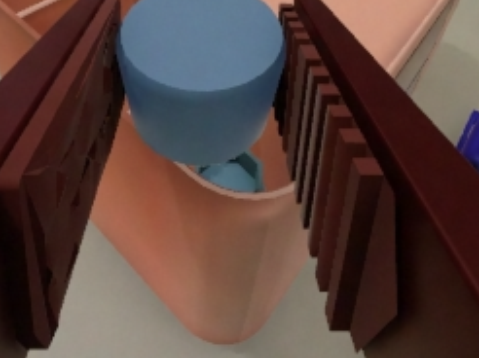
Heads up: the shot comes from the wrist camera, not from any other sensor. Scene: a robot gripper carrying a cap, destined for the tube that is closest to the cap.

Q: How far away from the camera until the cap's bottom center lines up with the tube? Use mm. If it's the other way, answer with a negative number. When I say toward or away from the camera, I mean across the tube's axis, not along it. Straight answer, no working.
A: 14
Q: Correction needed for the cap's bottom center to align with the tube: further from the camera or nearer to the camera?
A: further
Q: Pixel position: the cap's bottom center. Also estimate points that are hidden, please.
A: (200,108)
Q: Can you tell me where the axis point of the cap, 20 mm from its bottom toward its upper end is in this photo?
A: (202,32)
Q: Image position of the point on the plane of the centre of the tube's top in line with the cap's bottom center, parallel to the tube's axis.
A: (193,217)
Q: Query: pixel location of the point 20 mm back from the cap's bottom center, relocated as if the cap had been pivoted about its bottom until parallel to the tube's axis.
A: (205,31)
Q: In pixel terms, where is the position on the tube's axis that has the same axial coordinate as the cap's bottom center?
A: (245,63)
